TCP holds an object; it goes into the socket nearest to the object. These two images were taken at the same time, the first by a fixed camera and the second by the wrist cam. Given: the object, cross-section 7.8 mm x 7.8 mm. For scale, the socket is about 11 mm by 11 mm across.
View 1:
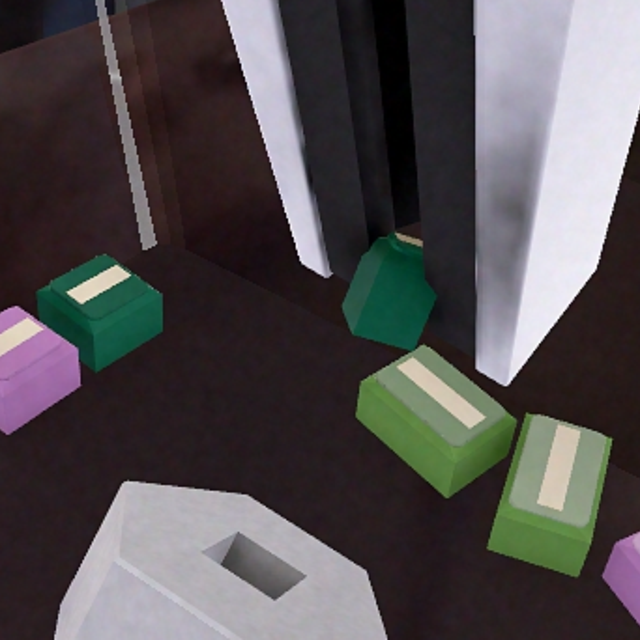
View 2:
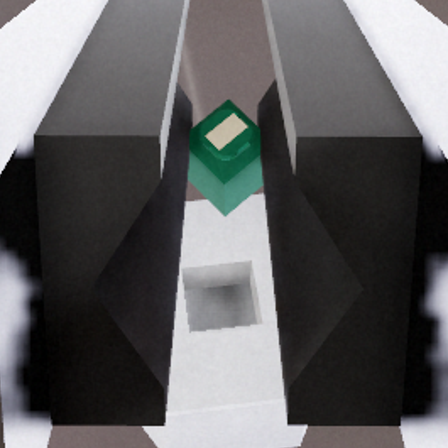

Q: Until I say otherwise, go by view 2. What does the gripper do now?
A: Swing the object's tail end 10° farther from the camera, pivoting on its leading end. Roll it 35° clockwise, as seen from its tail end. Shift the object 2 mm farther from the camera. Then push it straight in.

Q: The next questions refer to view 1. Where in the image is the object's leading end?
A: (376, 328)

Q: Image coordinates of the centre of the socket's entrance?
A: (255, 564)

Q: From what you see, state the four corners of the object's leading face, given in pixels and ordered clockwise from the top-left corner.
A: (341, 306), (399, 323), (413, 351), (352, 334)

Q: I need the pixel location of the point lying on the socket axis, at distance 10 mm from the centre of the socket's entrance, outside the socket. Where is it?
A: (291, 496)

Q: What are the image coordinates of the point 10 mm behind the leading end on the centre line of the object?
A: (407, 255)

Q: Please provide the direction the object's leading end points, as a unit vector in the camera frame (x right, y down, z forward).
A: [-0.38, 0.89, 0.27]

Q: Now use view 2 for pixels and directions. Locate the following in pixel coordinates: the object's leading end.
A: (227, 175)

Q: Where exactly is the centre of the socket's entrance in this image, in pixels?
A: (221, 295)

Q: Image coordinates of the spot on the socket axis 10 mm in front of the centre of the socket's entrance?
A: (222, 262)

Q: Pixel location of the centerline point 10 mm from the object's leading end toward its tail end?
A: (226, 138)

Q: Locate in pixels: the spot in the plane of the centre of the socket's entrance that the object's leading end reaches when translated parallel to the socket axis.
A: (223, 305)

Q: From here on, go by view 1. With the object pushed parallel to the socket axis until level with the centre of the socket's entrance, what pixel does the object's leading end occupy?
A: (250, 568)
